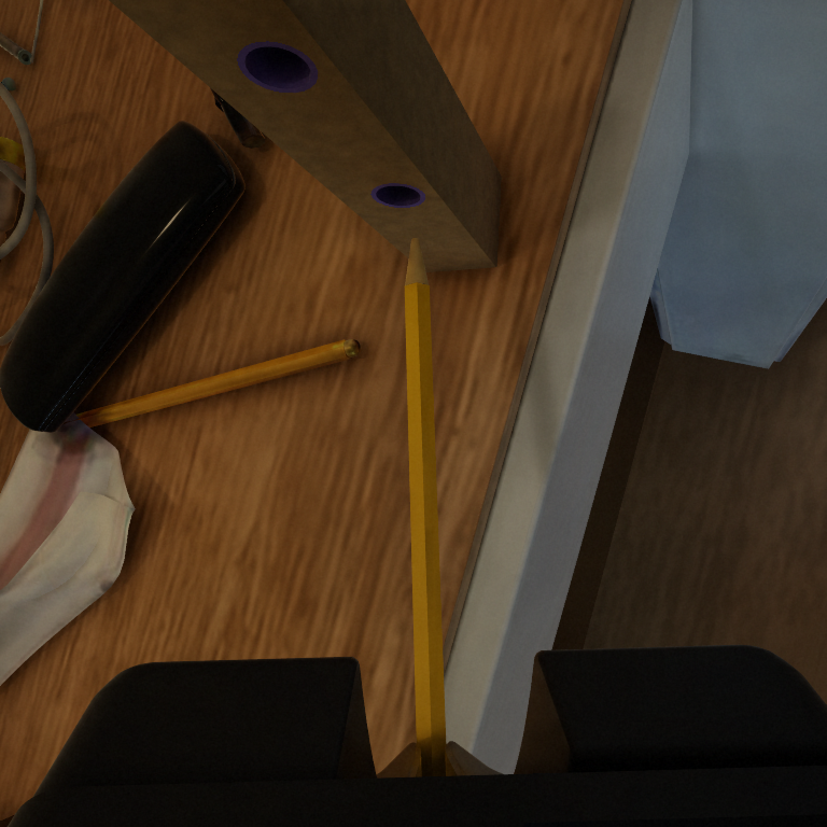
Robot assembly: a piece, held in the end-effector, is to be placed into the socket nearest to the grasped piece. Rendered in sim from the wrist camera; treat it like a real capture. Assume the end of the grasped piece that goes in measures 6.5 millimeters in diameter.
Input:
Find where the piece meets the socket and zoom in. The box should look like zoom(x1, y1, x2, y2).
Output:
zoom(340, 160, 540, 360)
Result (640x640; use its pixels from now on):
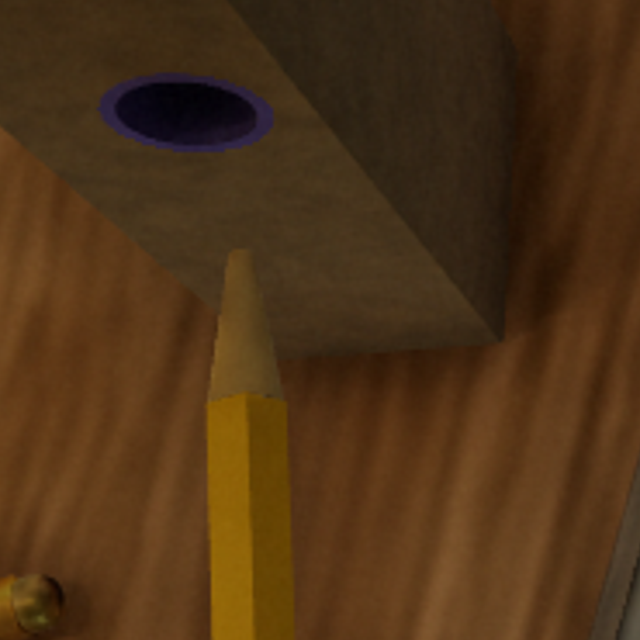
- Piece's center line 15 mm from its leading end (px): (246, 415)
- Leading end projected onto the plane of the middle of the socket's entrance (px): (248, 124)
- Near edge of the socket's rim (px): (187, 81)
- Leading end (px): (241, 254)
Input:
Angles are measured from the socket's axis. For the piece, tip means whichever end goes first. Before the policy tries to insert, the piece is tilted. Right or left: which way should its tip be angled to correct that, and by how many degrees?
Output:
Right, 5 degrees
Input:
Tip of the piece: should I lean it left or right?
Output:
Right.
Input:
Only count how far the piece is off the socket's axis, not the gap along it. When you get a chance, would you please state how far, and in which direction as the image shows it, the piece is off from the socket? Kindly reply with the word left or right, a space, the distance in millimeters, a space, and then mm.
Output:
right 5 mm
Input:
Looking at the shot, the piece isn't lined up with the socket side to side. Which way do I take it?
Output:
Left
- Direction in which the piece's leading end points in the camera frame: [-0.03, -0.97, 0.24]
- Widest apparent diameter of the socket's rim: 144 px
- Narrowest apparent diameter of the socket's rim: 63 px
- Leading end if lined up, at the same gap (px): (178, 245)
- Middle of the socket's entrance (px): (186, 114)
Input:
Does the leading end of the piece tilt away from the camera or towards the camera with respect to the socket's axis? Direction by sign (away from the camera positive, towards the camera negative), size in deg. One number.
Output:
9
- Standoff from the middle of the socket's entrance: 12 mm
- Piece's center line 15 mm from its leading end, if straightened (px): (230, 425)
